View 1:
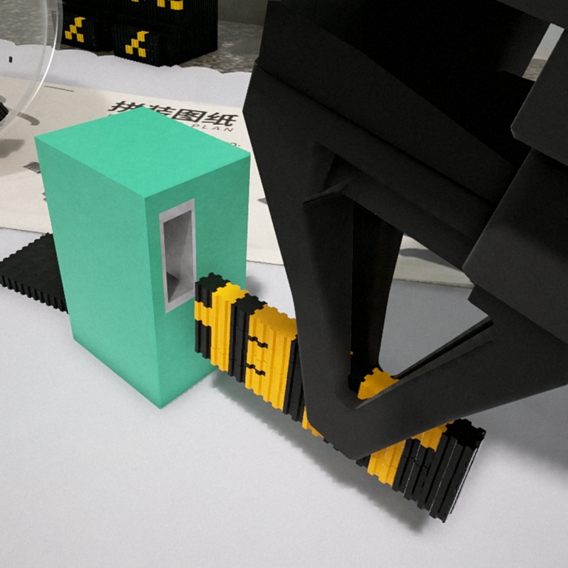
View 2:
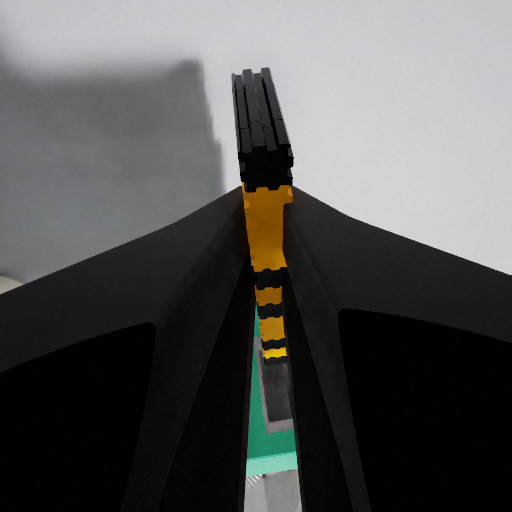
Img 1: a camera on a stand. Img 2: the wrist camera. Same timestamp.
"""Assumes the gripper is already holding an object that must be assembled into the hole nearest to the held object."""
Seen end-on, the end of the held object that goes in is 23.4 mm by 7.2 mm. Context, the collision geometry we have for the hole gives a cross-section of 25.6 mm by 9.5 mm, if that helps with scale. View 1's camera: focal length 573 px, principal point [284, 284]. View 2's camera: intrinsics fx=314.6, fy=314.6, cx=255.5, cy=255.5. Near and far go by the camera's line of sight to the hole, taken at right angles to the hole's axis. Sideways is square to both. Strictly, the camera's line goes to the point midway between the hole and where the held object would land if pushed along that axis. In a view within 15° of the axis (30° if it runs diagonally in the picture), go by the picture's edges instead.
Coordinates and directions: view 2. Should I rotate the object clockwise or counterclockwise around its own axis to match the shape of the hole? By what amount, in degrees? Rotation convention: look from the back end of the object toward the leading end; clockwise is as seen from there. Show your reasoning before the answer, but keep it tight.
Across its leading end, its midline runs from [261, 332] to [281, 330]
Matched to the hole, that would run from [261, 332] to [281, 329]
So it's rolled about 2° clockwise
=> Counterclockwise, 2°
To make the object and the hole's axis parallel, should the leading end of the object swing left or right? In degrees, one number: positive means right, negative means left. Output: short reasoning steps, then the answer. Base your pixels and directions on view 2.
Leading end at [271, 331]
50 mm back along its center line: [266, 229]
If it were straight, that would be at [264, 226]
The difference has a component of 2.0 px right
At about 4.71 px/mm, that's 2.0 / 4.71 = 0.4 mm
Its back end leans asin(0.4 / 50) = 0° that way
=> 0
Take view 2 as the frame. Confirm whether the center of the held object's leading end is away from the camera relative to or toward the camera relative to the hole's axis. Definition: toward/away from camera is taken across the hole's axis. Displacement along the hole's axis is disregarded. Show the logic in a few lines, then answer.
View 2: leading end at [271, 331], hole at [276, 378]
View 1: leading end at [202, 312], hole at [179, 257]
Let g be the gap along the axis, d the offset away from view 2's camera, and s the offset to the right in view 2
s ≈ -0.3 mm
In view 2 it looks 14.9 mm out along the axis: 0.31 g + 0.95 d = 14.9
In view 1 it looks 12.7 mm out along the axis: 0.78 g + 0.41 d - 0.48 s = 12.7
Solving: g = 9.5 mm, d = 12.6 mm
=> Away
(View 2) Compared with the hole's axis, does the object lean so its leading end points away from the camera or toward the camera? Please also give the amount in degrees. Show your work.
If it were straight, the object would be seen about 26° from end-on
It's seen about 25° from end-on
Its back end leans 26 - 25 = 1° toward the camera, so its leading end points away from the camera
=> Away, 1°
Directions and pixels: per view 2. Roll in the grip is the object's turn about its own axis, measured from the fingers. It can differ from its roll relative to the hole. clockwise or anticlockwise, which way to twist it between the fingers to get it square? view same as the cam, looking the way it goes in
clockwise
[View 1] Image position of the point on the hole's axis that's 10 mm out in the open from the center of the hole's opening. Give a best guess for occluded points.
[205, 273]
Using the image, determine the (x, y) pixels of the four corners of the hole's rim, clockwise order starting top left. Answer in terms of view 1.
[163, 222], [191, 209], [193, 288], [167, 303]
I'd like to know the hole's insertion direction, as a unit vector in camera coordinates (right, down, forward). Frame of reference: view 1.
[-0.76, -0.43, 0.48]
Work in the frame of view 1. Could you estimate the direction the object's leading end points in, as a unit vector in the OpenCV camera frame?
[-0.76, -0.42, 0.50]
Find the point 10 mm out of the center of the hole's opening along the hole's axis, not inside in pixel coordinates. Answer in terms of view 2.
[275, 367]
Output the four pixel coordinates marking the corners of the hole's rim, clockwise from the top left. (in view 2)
[257, 344], [283, 340], [298, 418], [267, 422]
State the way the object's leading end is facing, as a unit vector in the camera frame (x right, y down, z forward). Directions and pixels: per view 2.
[0.06, 0.62, 0.78]
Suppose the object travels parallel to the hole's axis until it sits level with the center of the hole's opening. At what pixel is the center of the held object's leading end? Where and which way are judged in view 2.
[272, 342]
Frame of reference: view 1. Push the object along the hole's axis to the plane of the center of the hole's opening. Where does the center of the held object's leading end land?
[178, 296]
